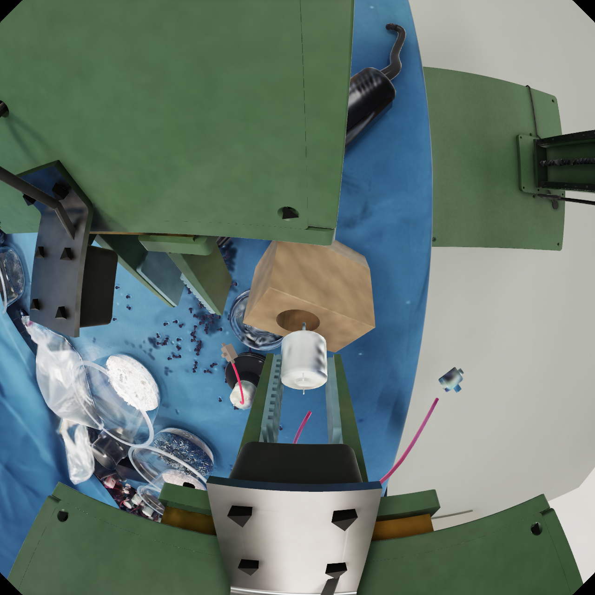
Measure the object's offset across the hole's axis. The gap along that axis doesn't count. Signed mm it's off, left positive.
-3.6 mm
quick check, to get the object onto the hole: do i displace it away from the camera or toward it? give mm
away from the camera, 8.2 mm
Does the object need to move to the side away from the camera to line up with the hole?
Yes
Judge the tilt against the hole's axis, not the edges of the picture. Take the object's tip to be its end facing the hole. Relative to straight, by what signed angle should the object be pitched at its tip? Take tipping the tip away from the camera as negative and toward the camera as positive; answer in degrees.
+6°
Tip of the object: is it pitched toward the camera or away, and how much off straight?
Away, 6°
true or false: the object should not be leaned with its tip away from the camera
true
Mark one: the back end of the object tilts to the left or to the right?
right
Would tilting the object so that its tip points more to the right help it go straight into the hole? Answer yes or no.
yes
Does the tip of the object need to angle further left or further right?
Further right
